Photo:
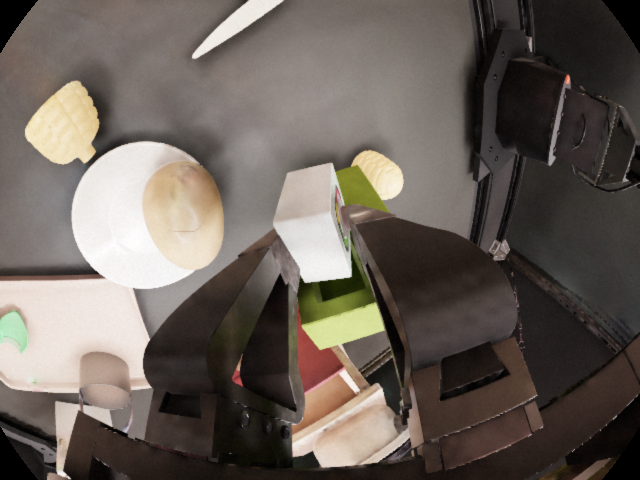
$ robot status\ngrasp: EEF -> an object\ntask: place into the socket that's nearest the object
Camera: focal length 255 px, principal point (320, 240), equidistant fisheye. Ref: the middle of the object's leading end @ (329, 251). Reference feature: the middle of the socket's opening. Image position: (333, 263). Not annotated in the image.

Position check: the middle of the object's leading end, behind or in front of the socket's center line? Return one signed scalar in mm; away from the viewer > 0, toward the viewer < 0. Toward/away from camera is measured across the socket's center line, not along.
5.4
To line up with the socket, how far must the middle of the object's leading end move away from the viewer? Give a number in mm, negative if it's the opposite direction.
-5.4
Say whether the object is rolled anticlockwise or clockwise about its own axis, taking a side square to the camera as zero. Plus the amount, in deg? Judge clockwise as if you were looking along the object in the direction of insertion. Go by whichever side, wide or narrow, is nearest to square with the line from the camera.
clockwise, 17 degrees
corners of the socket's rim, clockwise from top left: (304, 245), (347, 230), (369, 286), (316, 304)
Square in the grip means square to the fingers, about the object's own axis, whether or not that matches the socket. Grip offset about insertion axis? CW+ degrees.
+7°
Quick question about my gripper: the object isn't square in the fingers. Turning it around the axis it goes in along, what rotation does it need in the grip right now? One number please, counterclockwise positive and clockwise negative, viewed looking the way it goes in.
7°
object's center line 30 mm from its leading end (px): (310, 201)
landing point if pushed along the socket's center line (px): (330, 255)
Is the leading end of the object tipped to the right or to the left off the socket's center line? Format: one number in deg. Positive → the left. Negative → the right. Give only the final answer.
-1
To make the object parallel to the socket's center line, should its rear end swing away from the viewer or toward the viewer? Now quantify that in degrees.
toward, 1 degree
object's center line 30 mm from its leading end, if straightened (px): (311, 201)
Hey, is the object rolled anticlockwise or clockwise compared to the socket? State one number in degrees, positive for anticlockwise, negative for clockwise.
-14
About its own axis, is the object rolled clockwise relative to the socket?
yes
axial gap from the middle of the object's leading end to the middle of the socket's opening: 3.5 mm
